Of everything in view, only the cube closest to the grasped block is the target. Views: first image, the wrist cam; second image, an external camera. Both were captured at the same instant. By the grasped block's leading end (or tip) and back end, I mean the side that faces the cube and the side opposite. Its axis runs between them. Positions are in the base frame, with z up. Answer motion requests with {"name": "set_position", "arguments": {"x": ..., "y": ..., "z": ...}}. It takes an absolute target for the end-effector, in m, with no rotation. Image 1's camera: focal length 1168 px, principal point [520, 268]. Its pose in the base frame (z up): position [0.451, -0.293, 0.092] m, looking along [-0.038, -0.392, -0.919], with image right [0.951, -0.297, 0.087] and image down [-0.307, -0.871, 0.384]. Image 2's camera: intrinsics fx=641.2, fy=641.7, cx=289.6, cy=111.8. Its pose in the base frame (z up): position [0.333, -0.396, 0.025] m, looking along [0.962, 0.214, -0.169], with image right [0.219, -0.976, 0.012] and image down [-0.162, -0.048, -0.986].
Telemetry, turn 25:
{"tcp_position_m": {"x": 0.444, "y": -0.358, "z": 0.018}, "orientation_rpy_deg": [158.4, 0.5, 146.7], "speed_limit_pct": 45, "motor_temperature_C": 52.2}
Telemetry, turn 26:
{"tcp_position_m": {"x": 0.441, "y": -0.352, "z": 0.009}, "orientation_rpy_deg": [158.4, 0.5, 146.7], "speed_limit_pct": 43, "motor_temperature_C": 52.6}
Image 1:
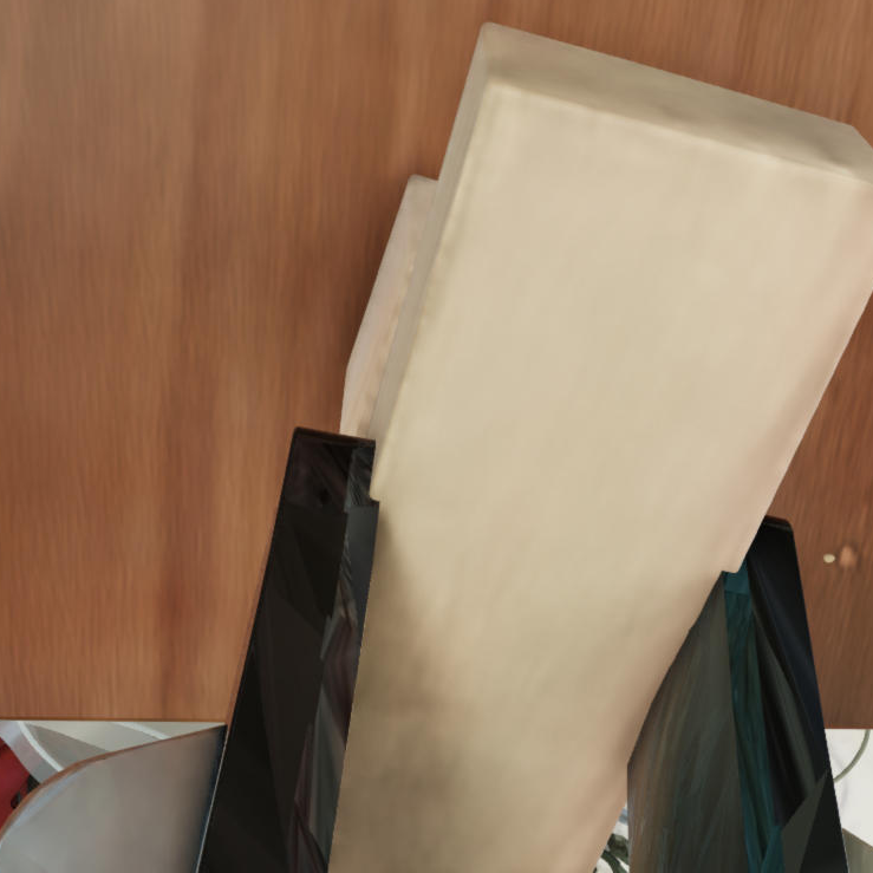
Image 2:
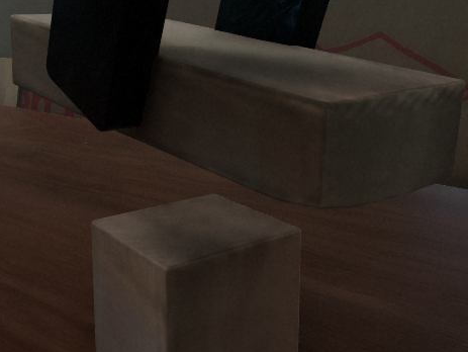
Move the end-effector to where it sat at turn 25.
{"name": "set_position", "arguments": {"x": 0.444, "y": -0.358, "z": 0.018}}

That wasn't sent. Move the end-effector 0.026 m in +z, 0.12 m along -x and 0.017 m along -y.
{"name": "set_position", "arguments": {"x": 0.321, "y": -0.369, "z": 0.035}}

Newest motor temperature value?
52.6 C
